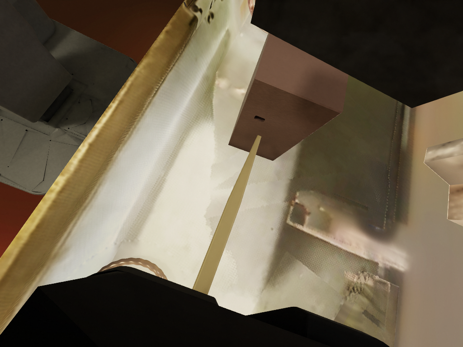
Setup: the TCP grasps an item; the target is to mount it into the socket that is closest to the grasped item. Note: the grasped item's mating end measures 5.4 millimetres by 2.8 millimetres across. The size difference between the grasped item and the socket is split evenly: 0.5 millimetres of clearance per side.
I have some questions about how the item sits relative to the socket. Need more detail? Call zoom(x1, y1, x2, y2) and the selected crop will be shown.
zoom(210, 90, 310, 190)
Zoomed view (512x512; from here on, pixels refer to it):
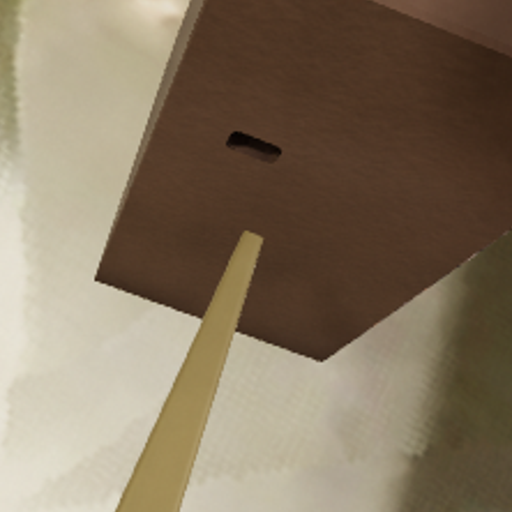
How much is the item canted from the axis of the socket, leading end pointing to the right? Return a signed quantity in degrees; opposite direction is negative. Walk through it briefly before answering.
Leading end at [252, 236]
20 mm back along its center line: [194, 387]
If it were straight, that would be at [207, 392]
The difference has a component of 13.1 px to the left
At about 9.0 px/mm, that's 13.1 / 9.0 = 1.5 mm
Its rear end leans asin(1.5 / 20) = 4° that way, so its leading end points to the right
Answer: +4
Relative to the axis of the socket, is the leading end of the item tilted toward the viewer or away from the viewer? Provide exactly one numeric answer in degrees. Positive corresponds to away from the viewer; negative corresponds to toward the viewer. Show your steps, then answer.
Leading end at [252, 236]
20 mm back along its center line: [194, 387]
If it were straight, that would be at [207, 392]
The difference has a component of 0.8 px toward the viewer
At about 2.86 px/mm, that's 0.8 / 2.86 = 0.3 mm
Its rear end leans asin(0.3 / 20) = 1° that way, so its leading end points away from the viewer
Answer: +1
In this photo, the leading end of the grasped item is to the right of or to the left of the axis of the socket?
right
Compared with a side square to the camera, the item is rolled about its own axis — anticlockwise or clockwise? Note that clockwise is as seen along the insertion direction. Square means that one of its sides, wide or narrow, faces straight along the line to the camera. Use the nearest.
clockwise
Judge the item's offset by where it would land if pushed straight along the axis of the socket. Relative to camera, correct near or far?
Near
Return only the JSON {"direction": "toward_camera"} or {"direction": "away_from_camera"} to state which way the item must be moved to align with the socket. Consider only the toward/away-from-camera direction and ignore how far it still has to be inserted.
{"direction": "toward_camera"}
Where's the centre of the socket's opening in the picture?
[253, 147]
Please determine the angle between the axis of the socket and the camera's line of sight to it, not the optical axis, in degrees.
56°
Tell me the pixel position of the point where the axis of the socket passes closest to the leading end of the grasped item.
[233, 215]
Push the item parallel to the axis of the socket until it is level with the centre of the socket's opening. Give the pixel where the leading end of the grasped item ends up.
[271, 170]
